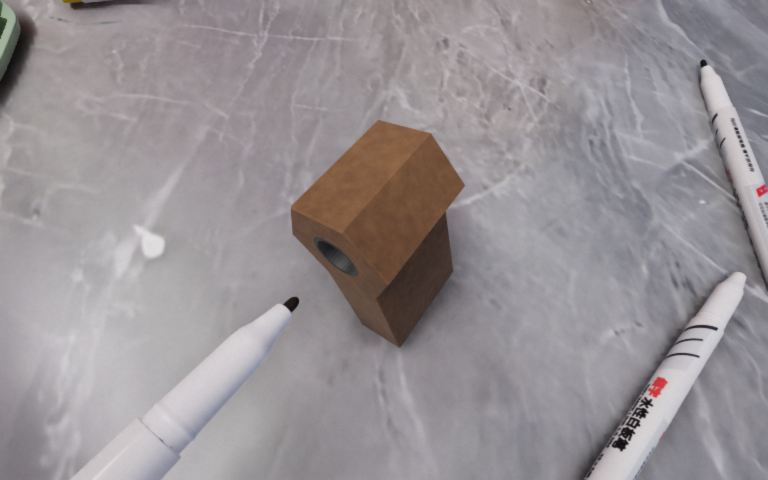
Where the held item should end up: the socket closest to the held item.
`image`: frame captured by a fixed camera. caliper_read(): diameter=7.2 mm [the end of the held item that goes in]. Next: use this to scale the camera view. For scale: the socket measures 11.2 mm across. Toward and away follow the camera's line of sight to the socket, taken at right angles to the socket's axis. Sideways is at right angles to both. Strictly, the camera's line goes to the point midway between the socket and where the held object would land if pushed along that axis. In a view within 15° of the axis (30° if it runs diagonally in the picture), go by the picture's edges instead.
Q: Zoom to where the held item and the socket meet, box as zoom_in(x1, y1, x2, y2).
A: zoom_in(160, 190, 380, 410)
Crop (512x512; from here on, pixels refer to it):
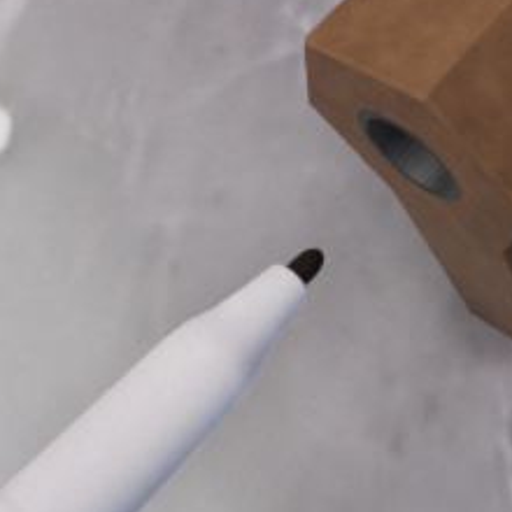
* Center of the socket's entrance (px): (408, 156)
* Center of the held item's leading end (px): (320, 251)
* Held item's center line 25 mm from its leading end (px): (96, 477)
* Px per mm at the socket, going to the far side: 2.8
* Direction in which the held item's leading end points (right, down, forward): [0.55, -0.60, 0.58]
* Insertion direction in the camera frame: [0.59, -0.71, 0.39]
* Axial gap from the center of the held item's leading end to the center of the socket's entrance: 13 mm
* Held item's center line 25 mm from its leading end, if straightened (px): (113, 487)
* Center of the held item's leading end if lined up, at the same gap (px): (321, 257)
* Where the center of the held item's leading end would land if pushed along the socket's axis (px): (411, 148)
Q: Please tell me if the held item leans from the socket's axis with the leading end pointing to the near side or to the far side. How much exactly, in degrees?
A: Far side, 12°
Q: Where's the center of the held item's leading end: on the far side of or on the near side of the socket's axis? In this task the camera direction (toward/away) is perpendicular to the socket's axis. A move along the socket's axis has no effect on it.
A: Near side
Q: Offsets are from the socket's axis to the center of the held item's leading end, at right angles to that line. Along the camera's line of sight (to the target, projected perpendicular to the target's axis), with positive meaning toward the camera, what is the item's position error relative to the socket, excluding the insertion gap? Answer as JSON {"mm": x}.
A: {"mm": 3}
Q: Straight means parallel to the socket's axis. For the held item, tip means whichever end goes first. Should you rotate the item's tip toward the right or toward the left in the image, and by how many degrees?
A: Toward the left, 3°
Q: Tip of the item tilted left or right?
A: Right
